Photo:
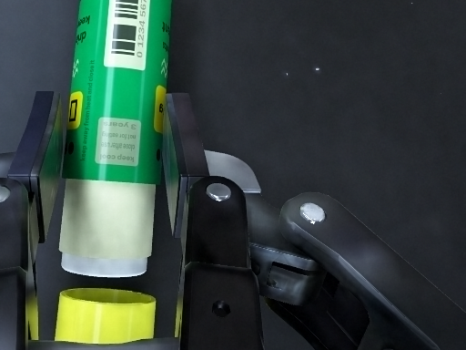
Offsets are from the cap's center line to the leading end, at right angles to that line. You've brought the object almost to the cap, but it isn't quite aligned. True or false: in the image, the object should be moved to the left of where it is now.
False
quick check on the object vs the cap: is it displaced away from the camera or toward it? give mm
toward the camera, 16.8 mm
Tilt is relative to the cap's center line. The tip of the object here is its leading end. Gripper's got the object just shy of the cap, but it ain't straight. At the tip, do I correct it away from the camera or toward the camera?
Toward
